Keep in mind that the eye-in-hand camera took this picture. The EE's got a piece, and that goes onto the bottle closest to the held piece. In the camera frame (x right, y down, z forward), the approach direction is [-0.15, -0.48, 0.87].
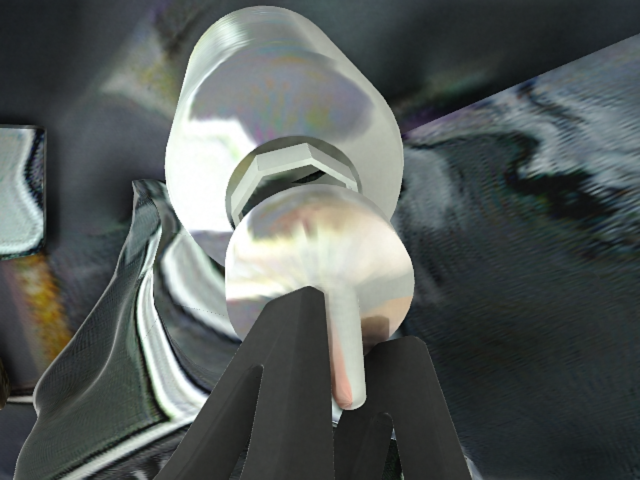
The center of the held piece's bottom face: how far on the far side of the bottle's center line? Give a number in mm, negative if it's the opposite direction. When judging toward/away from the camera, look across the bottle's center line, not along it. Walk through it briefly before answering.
Leading end at (312, 262), bottle at (300, 222)
Gap along the axis ≈ 14.1 mm
Pushed straight on, it lands at (304, 231)
Its miss has a component of 10.4 px further from the camera
Scale that way ≈ 3.76 px/mm
Offset = 10.4 / 3.76 = 2.8 mm
Answer: 2.8
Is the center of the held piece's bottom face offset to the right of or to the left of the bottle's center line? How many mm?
0.5 mm right
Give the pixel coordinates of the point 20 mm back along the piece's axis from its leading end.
(328, 318)
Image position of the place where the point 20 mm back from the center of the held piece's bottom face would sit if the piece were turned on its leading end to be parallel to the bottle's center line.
(327, 318)
